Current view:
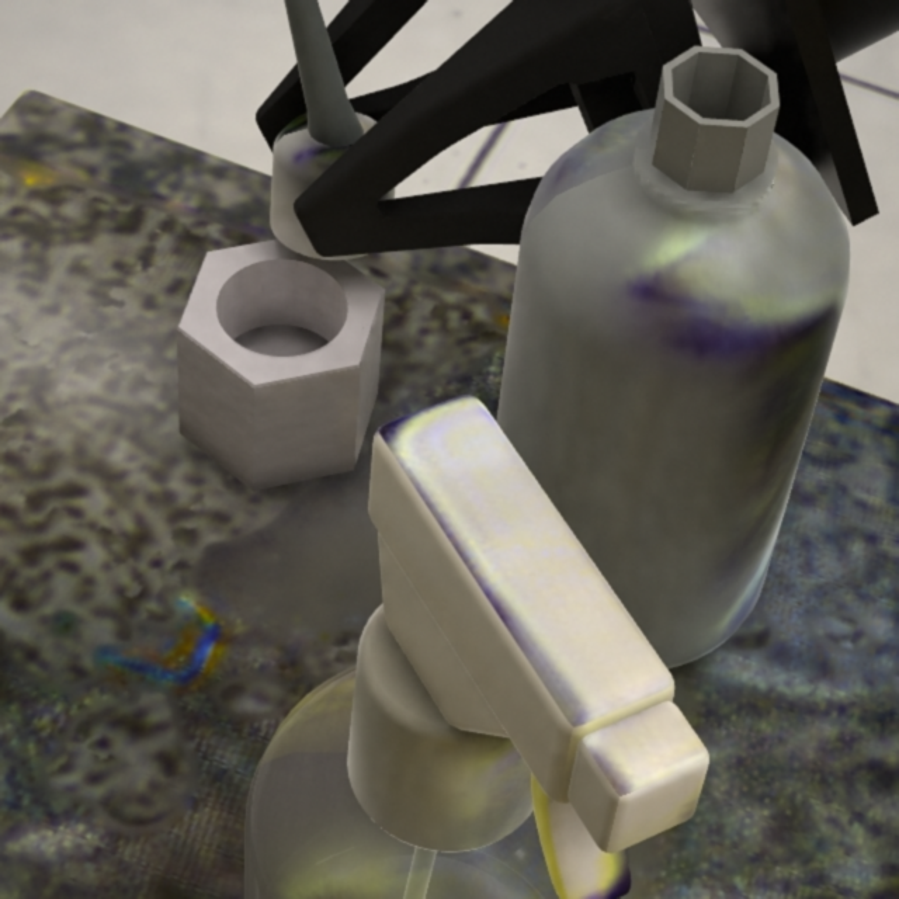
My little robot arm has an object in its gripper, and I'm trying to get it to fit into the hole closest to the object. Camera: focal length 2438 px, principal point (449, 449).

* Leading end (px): (330, 222)
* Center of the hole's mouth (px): (282, 307)
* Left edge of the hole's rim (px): (215, 304)
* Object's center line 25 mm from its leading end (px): (338, 121)
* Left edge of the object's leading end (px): (269, 219)
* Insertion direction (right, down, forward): [-0.07, 0.63, 0.78]
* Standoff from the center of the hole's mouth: 0.003 m
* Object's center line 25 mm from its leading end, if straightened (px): (334, 134)
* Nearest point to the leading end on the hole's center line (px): (282, 295)
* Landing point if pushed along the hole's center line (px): (330, 234)
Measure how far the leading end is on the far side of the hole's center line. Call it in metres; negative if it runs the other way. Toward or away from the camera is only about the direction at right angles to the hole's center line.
0.021
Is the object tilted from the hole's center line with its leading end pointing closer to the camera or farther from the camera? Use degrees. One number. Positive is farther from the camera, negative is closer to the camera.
-9.1
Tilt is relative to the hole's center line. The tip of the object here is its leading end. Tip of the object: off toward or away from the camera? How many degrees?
Toward, 9.1°
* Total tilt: 9.2 degrees
